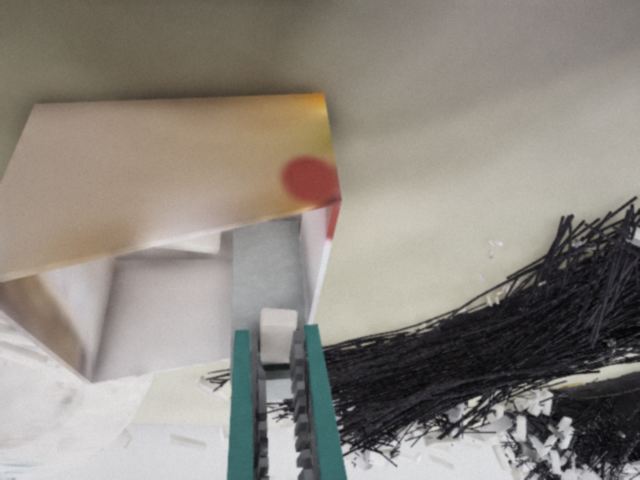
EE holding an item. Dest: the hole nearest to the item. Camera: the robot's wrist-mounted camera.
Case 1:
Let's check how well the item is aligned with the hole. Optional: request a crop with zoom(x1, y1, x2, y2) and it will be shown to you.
zoom(230, 300, 330, 400)
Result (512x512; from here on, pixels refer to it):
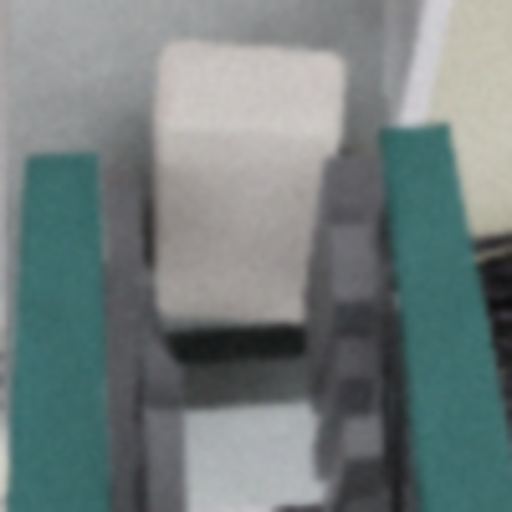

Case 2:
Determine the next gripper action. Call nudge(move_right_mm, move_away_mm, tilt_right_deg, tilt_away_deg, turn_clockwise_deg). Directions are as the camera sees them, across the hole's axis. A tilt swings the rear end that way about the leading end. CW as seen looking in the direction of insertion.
nudge(-0.1, -1.6, -1, -1, -7)

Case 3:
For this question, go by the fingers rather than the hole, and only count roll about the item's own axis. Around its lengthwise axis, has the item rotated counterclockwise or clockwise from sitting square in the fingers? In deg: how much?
clockwise, 8°
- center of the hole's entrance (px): (235, 309)
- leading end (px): (237, 282)
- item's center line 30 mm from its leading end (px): (251, 103)
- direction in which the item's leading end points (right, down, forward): [-0.11, 0.57, 0.82]
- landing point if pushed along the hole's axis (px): (237, 286)
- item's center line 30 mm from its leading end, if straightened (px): (241, 109)
